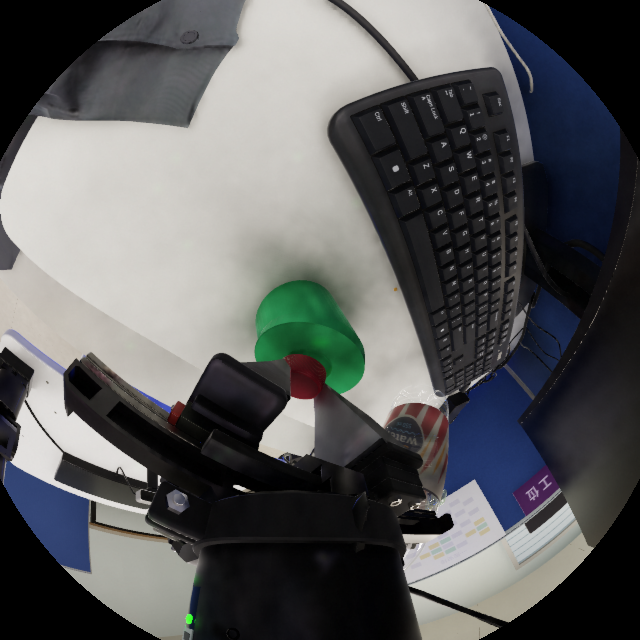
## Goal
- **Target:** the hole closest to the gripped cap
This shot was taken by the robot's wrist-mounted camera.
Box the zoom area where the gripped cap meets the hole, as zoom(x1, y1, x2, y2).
zoom(240, 310, 350, 420)
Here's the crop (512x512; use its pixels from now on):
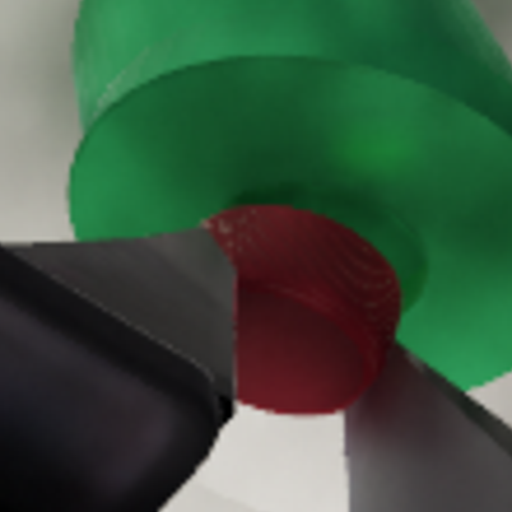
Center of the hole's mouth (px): (316, 262)
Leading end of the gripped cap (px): (291, 285)
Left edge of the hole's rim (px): (207, 235)
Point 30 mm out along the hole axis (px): (277, 429)
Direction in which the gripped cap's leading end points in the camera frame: [0.19, -0.59, 0.78]

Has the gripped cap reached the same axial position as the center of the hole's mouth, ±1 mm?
No
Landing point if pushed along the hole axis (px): (308, 218)

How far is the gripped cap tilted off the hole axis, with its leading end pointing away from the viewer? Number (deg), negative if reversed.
1

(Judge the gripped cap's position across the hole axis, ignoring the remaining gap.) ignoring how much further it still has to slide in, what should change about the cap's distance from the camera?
make it farther
